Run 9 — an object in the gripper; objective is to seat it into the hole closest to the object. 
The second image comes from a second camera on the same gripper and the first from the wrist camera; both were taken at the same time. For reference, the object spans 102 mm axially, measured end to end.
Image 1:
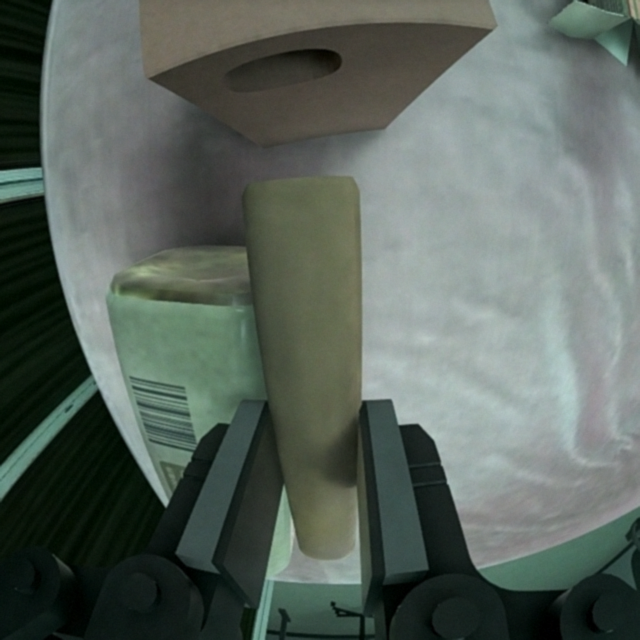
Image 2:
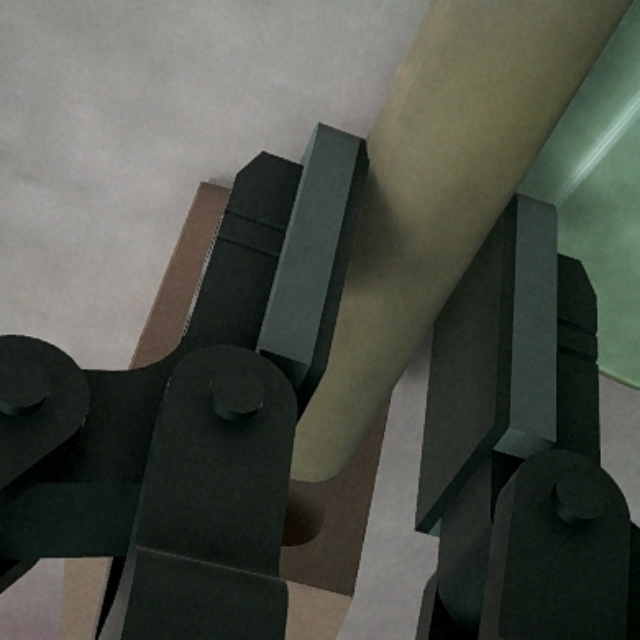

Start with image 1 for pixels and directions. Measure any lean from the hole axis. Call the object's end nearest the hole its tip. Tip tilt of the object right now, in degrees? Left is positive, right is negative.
-7°
